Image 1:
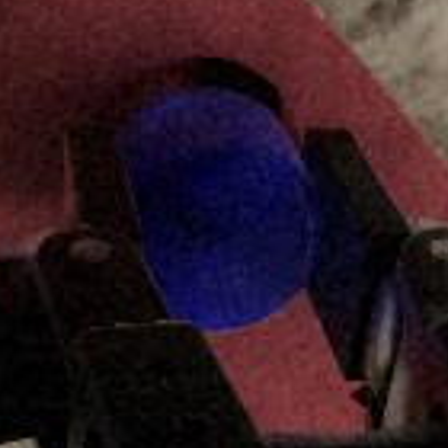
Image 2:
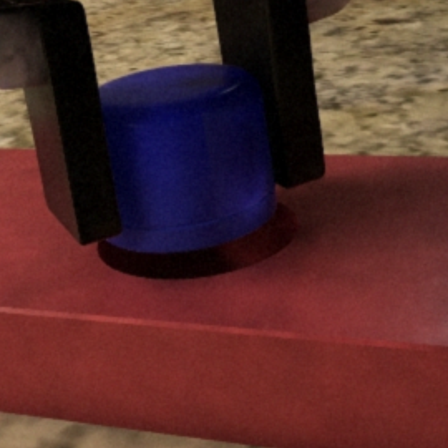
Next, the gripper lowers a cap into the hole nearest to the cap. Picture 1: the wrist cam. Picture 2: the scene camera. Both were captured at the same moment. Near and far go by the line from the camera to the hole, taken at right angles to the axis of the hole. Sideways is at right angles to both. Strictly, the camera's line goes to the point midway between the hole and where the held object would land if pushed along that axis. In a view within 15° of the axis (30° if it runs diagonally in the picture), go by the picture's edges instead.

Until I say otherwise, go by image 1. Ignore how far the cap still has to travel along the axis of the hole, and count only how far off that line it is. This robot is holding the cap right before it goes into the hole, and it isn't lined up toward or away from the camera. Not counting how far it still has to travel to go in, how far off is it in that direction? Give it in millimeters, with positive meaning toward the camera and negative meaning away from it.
-2 mm

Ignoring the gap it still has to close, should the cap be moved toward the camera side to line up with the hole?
Yes

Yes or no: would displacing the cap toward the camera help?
Yes
